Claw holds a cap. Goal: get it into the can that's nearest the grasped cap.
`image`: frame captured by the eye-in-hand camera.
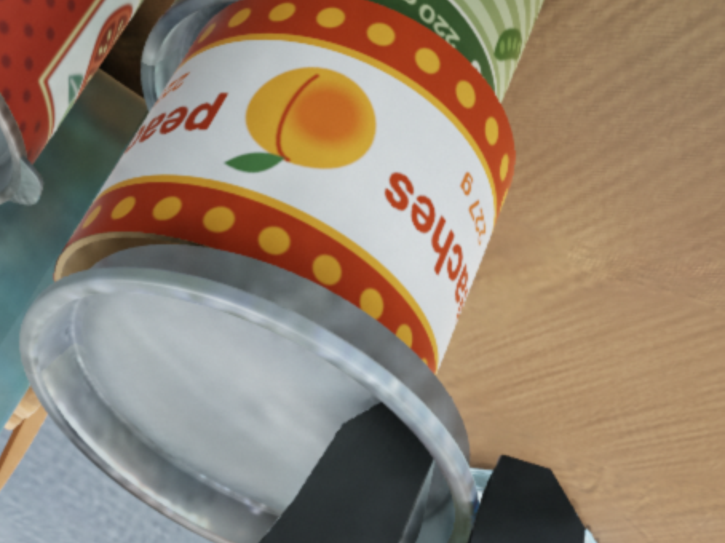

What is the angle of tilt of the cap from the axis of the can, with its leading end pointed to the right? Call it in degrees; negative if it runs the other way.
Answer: 2

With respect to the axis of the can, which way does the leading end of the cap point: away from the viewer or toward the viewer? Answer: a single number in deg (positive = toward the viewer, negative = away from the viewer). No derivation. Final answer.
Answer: -6

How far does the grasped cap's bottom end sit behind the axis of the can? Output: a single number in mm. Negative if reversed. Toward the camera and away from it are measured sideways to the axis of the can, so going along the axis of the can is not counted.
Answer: -23.6

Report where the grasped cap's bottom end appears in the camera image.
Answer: [259, 399]

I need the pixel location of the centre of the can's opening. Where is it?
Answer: [228, 359]

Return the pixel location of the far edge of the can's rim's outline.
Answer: [201, 420]

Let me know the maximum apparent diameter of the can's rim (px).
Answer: 379 px

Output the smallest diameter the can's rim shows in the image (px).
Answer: 158 px

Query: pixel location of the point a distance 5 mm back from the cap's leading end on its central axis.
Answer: [245, 427]

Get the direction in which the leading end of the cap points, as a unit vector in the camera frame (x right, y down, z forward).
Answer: [0.42, -0.75, 0.51]

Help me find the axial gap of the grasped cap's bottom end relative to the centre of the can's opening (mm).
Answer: 14.1 mm

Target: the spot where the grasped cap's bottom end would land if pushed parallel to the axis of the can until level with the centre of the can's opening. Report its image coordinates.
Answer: [298, 319]
